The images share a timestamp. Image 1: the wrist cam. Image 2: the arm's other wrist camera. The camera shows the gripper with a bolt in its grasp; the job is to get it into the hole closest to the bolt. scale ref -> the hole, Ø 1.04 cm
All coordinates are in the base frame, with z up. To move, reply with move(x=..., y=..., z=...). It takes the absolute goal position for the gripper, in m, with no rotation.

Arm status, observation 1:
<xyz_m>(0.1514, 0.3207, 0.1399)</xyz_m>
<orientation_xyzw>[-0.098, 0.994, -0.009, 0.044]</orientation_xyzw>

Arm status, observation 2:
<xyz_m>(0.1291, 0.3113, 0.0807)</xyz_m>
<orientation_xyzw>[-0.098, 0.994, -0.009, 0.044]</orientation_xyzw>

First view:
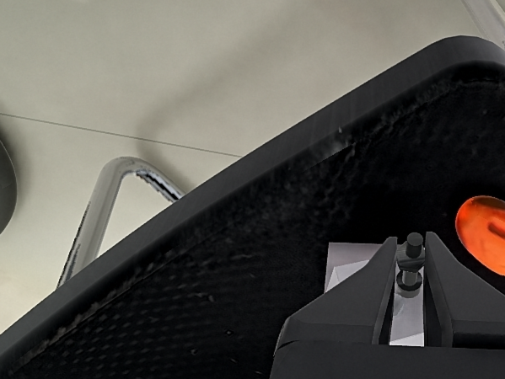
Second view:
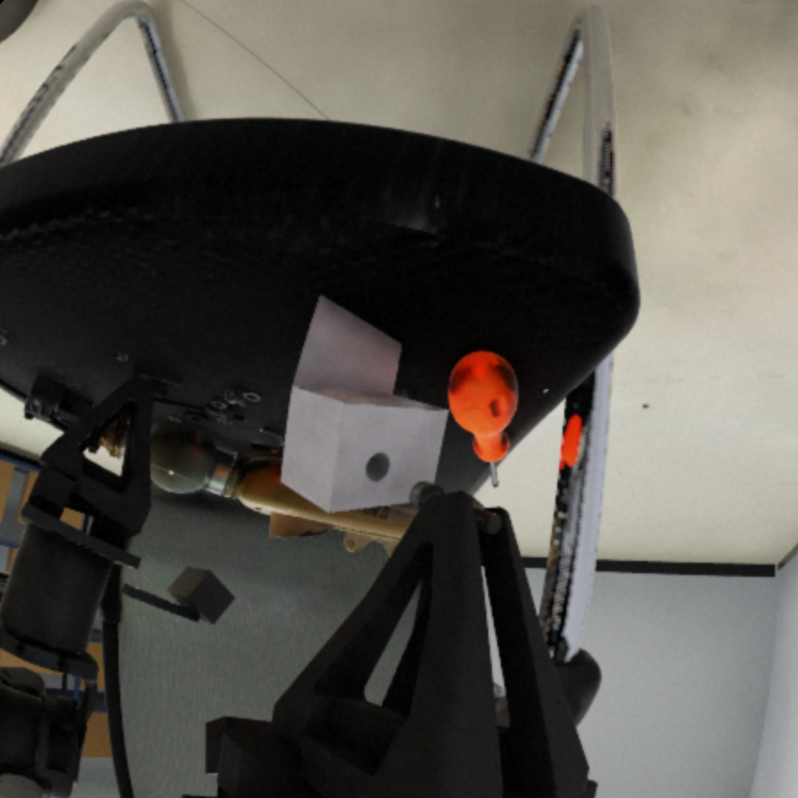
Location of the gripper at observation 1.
(0.1514, 0.3207, 0.1399)
